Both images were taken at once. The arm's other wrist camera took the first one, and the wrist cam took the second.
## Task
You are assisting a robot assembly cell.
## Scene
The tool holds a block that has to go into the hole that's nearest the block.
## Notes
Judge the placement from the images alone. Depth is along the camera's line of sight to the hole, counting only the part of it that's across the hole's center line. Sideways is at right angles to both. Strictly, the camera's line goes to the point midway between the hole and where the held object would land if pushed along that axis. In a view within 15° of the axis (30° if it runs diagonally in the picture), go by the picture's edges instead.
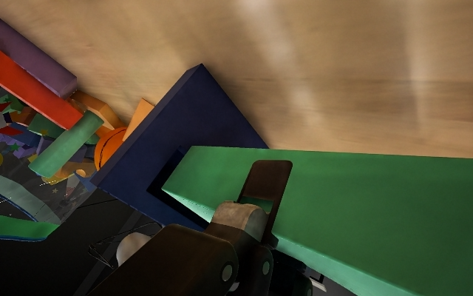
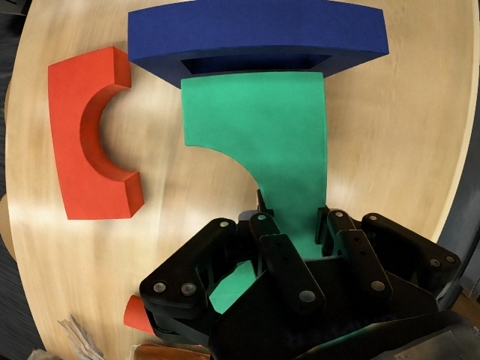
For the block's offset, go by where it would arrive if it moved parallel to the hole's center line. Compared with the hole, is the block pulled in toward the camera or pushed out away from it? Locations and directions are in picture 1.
Pushed out

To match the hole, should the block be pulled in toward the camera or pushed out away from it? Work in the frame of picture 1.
Pulled in

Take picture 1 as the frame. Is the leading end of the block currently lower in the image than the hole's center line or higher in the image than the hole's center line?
Higher

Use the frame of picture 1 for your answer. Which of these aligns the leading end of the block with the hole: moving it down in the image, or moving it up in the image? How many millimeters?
3.3 mm down
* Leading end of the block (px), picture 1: [209, 192]
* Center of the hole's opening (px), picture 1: [198, 193]
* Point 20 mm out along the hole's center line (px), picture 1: [213, 198]
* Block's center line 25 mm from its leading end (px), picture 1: [229, 198]
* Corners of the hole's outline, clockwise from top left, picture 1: [179, 144], [237, 195], [215, 236], [145, 190]
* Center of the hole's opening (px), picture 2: [255, 63]
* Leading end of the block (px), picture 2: [250, 77]
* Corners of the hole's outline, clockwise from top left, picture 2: [179, 60], [333, 55], [309, 69], [192, 74]
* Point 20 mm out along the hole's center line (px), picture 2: [257, 97]
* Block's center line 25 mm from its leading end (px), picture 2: [253, 119]
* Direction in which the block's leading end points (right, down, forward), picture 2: [-0.07, -0.97, -0.24]
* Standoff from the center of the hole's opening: 7.7 mm
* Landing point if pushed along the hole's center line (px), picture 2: [249, 64]
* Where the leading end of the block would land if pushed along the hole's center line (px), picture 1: [203, 191]

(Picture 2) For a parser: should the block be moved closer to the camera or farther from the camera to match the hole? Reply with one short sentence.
It should be moved closer to the camera.
